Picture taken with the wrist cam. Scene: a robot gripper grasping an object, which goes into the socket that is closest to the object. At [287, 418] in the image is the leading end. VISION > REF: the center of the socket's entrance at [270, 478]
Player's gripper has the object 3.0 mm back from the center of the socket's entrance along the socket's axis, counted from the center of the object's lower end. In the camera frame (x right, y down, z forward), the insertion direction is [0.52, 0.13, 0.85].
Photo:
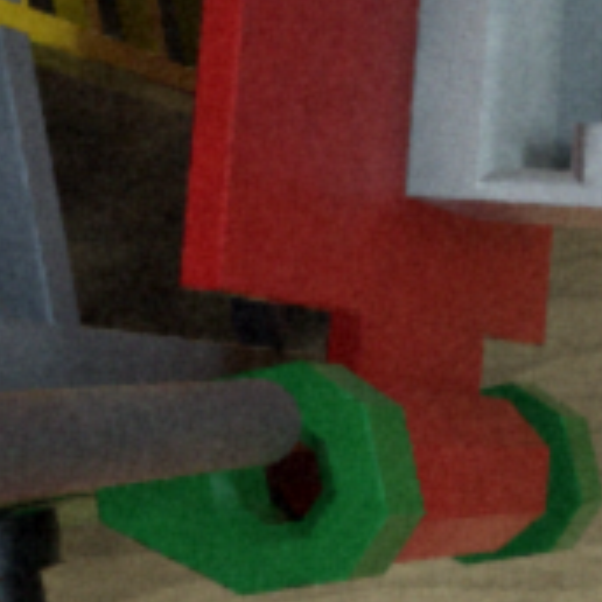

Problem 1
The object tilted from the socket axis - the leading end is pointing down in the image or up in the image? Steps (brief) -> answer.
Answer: Leading end at [287, 418]
30 mm back along its center line: [128, 434]
If it were straight, that would be at [131, 412]
The difference has a component of 22.0 px down in the image
At about 16.29 px/mm, that's 22.0 / 16.29 = 1.4 mm
Its tail end leans asin(1.4 / 30) = 3° that way, so its leading end points up in the image
Final answer: up

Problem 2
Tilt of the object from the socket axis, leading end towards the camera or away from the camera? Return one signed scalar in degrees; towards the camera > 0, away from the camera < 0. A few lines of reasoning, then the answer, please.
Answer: If it were straight, the object would be seen about 18° from end-on
It's seen about 19° from end-on
Its tail end leans 19 - 18 = 1° away from the camera, so its leading end points towards the camera
Final answer: 1

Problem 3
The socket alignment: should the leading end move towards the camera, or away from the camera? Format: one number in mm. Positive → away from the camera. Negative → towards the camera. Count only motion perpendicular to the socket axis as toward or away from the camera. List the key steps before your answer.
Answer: Leading end at [287, 418], socket at [270, 478]
Gap along the axis ≈ 3.0 mm
Pushed straight in, it lands at [300, 419]
Its miss has a component of 31.5 px towards the camera
Scale that way ≈ 13.27 px/mm
Offset = 31.5 / 13.27 = 2.4 mm
Final answer: 2.4
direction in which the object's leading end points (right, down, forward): [0.52, 0.08, 0.85]
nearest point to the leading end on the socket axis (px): [256, 478]
